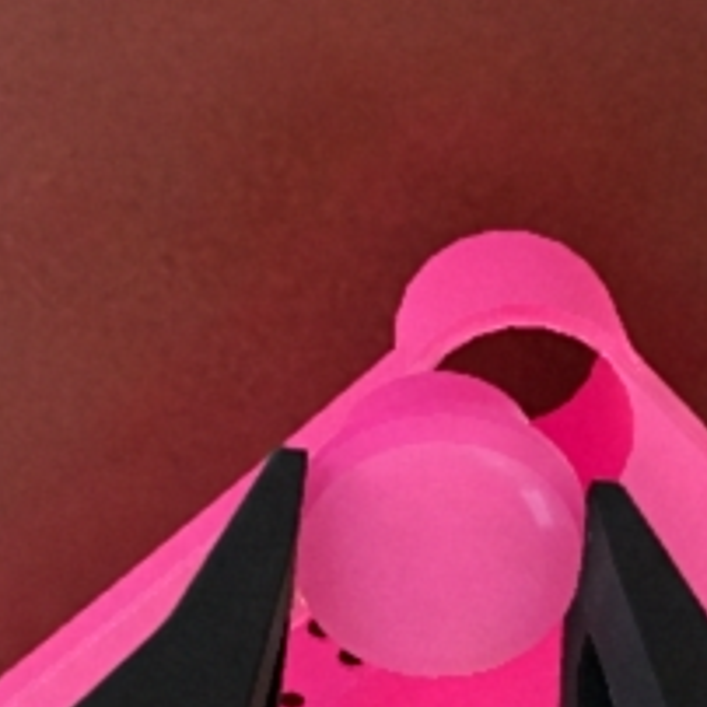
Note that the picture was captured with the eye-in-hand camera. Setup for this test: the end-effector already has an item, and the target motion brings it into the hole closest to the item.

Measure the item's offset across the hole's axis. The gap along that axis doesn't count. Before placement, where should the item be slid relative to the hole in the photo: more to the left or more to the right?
It should be slid more to the right.

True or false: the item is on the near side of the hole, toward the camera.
False

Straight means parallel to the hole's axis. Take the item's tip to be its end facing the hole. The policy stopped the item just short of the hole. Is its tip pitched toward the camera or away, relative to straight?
Its tip is pitched toward the camera.

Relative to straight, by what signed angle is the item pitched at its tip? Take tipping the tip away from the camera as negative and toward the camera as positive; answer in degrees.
+5°
